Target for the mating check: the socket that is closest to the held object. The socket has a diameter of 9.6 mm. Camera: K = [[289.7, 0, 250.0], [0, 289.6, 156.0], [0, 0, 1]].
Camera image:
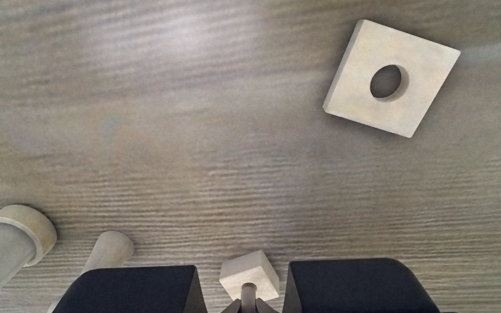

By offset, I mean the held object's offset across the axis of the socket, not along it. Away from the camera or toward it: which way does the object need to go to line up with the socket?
away
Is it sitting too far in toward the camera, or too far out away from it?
Too far in toward the camera
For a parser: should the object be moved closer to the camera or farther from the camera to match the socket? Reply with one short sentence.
It should be moved farther from the camera.
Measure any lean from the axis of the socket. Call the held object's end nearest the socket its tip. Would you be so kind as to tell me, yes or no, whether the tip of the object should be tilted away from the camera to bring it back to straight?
No
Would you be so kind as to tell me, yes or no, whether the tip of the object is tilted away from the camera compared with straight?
Yes
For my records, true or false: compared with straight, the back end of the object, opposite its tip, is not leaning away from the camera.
True
